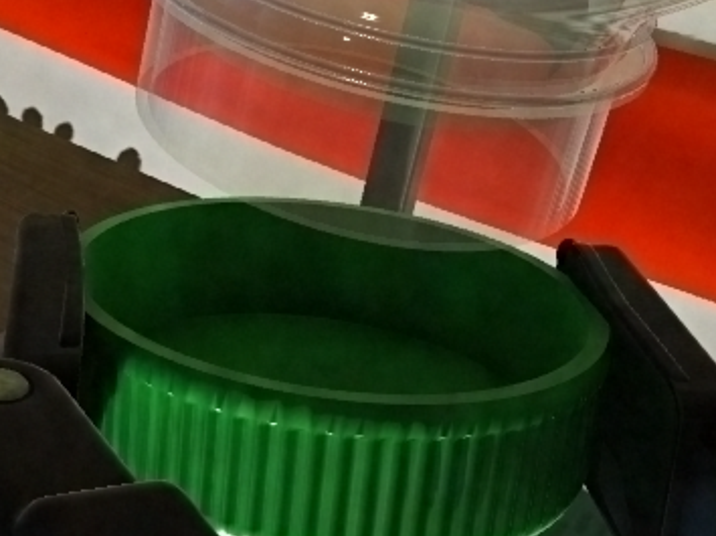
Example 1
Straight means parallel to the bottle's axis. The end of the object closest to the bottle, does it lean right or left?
It leans left.

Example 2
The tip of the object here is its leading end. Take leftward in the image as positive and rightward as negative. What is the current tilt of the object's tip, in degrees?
8°

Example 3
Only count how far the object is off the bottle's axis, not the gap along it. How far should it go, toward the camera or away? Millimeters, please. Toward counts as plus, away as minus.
-9 mm

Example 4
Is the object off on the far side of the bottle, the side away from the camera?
No

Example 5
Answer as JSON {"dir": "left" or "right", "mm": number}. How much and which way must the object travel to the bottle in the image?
{"dir": "left", "mm": 1}

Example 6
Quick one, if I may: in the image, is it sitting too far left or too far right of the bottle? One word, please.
right

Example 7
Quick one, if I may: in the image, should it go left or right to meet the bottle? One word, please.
left

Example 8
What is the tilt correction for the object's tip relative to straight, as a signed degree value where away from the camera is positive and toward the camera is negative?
-10°

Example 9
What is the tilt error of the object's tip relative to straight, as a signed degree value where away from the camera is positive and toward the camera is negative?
+10°

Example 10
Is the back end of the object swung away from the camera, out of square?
No
